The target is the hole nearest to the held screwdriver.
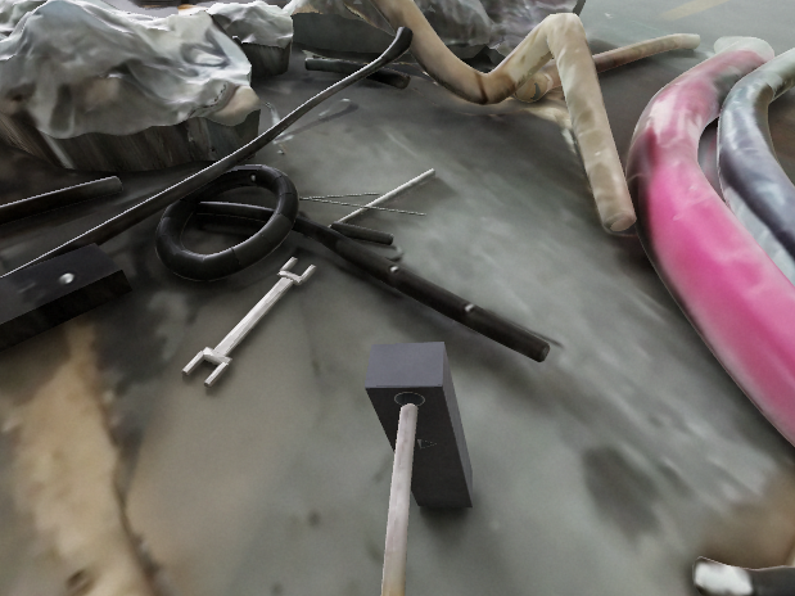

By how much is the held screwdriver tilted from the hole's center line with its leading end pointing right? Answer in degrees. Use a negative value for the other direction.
0

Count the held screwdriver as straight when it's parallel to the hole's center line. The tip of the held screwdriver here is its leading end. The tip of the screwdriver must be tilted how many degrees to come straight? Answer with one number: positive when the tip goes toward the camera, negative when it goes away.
-3°

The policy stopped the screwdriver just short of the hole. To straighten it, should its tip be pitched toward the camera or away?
Its tip should be pitched away from the camera.

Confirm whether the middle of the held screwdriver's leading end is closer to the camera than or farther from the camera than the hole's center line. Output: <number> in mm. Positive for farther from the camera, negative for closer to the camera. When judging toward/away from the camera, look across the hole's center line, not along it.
-10

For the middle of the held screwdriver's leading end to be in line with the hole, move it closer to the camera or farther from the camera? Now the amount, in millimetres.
farther, 10 mm

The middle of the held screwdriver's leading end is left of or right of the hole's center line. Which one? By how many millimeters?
0 mm

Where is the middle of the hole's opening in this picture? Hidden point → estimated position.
(409, 399)

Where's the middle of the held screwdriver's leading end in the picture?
(409, 405)

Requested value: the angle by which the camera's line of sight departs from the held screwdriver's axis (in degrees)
64°

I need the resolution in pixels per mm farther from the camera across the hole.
1.6

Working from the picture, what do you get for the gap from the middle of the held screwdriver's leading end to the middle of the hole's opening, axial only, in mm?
8 mm

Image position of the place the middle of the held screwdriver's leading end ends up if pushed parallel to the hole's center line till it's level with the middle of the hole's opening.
(411, 383)
